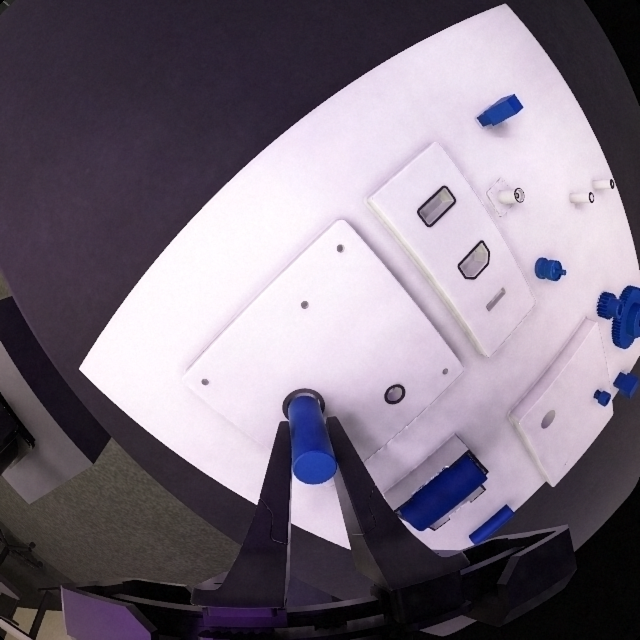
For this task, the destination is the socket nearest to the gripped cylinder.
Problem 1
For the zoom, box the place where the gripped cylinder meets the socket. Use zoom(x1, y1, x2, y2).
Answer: zoom(240, 360, 370, 490)
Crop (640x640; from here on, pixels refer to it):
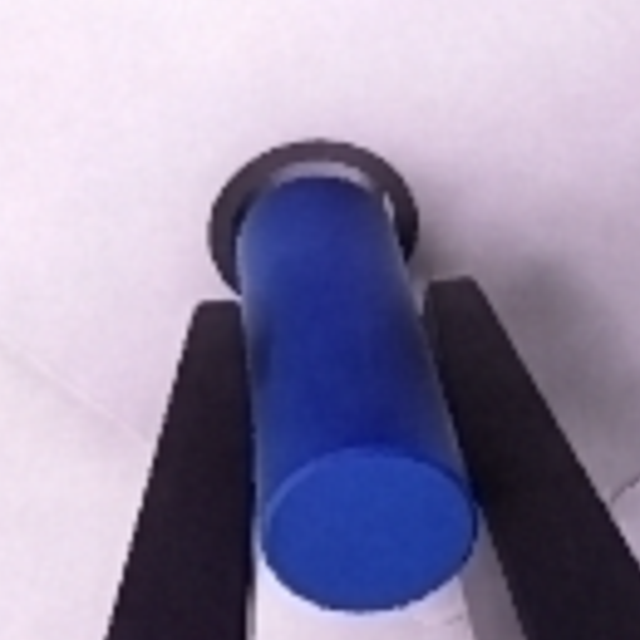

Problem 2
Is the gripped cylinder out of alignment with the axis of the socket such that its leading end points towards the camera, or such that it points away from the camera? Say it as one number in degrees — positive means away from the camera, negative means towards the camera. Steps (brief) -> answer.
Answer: Leading end at (316, 244)
30 mm back along its center line: (345, 401)
If it were straight, that would be at (355, 423)
The difference has a component of 22.9 px towards the camera
At about 9.07 px/mm, that's 22.9 / 9.07 = 2.5 mm
Its rear end leans asin(2.5 / 30) = 5° that way, so its leading end points away from the camera
Answer: 5
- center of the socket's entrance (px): (313, 232)
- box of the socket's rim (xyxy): [231, 161, 395, 300]
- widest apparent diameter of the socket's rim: 165 px
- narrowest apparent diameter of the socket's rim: 139 px
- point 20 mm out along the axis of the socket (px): (337, 341)
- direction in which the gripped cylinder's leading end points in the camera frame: [-0.13, -0.18, 0.98]
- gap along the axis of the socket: 3.1 mm
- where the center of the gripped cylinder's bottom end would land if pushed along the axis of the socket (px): (313, 229)
